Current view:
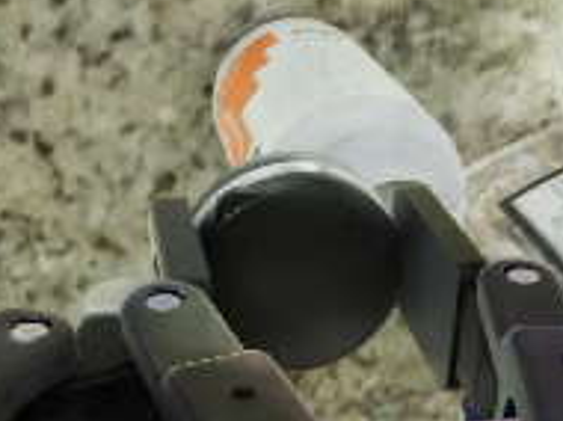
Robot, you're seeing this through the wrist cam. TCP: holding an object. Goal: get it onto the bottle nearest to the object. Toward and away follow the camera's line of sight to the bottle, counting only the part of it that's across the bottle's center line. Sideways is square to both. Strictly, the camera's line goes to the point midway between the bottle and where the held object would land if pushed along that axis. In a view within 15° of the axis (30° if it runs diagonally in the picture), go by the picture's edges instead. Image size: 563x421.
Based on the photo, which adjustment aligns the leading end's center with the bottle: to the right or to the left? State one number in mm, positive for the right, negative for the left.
18.6

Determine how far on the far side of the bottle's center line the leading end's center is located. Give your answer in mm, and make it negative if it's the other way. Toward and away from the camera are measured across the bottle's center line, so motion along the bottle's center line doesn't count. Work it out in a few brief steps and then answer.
Leading end at [285, 247], bottle at [393, 250]
Gap along the axis ≈ 9.7 mm
Pushed straight on, it lands at [275, 224]
Its miss has a component of 80.5 px nearer to the camera
Scale that way ≈ 4.23 px/mm
Offset = 80.5 / 4.23 = 19.0 mm
So: -19.0

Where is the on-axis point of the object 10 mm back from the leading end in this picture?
[293, 273]

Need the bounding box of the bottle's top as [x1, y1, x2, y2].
[319, 180, 464, 316]

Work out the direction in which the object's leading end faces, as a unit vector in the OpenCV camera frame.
[0.00, -0.37, 0.93]

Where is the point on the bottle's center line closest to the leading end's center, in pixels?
[408, 273]

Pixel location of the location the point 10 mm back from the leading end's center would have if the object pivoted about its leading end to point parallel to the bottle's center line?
[295, 272]
